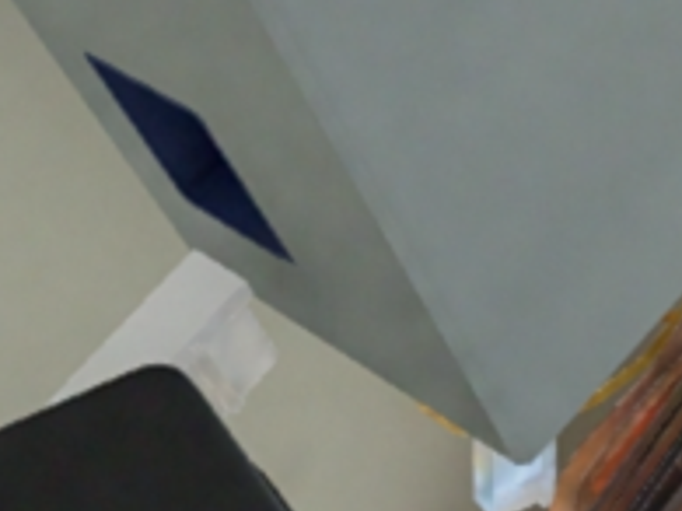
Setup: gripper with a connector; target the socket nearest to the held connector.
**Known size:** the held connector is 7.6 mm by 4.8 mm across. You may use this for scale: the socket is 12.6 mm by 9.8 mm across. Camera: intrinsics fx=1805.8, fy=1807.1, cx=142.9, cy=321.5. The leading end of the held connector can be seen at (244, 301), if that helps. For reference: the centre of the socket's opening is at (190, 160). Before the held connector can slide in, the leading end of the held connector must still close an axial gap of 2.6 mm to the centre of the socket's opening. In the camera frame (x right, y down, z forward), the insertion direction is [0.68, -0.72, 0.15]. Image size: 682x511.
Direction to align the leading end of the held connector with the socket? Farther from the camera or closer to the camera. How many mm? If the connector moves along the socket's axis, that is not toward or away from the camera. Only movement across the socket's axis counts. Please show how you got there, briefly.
Leading end at (244, 301), socket at (190, 160)
Gap along the axis ≈ 2.6 mm
Pushed straight in, it lands at (274, 269)
Its miss has a component of 21.1 px farther from the camera
Scale that way ≈ 3.98 px/mm
Offset = 21.1 / 3.98 = 5.3 mm
So: 5.3 mm closer

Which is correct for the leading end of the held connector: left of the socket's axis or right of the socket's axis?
right
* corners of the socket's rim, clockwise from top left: (88, 57), (197, 117), (291, 262), (185, 197)
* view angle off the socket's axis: 77°
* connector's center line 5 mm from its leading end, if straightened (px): (186, 364)
